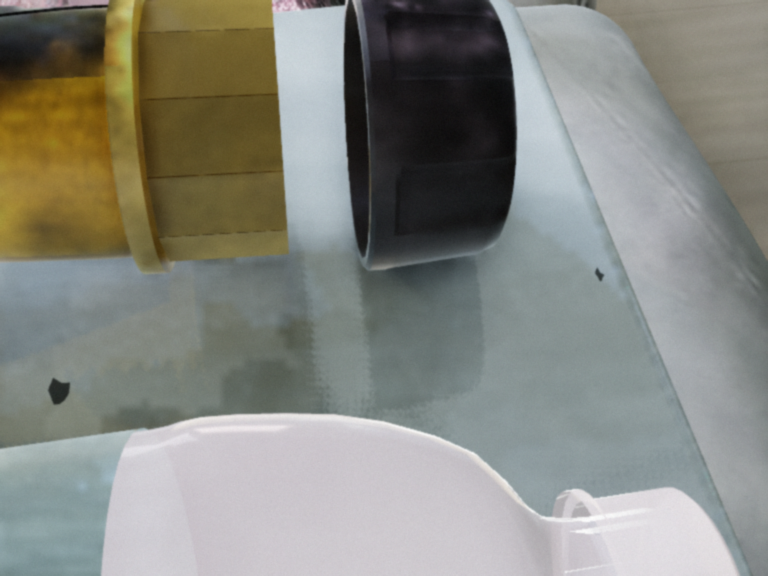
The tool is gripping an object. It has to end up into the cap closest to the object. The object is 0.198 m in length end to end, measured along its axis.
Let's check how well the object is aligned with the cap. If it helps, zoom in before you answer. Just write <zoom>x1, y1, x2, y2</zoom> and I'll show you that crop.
<zoom>10, 0, 450, 440</zoom>
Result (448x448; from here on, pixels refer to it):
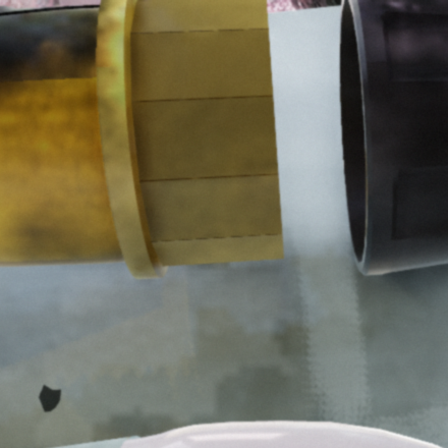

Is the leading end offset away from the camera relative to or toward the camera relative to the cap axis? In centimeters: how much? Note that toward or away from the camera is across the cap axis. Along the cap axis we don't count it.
0.2 cm toward

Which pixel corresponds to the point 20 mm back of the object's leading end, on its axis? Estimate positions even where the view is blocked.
[161, 136]

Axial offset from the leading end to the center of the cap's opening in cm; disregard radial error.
1.4 cm

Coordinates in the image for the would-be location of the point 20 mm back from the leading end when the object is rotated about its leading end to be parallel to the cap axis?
[161, 136]

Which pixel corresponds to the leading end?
[275, 130]

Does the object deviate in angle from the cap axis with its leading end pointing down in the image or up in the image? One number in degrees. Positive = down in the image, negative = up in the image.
0

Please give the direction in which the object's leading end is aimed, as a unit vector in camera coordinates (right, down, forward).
[0.99, -0.07, 0.11]

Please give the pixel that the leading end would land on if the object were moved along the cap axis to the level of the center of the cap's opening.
[352, 127]

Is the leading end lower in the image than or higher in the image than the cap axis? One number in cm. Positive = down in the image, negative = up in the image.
-0.1

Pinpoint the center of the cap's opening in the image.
[351, 134]

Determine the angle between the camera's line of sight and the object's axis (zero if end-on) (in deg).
90

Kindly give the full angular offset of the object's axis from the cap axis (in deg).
0
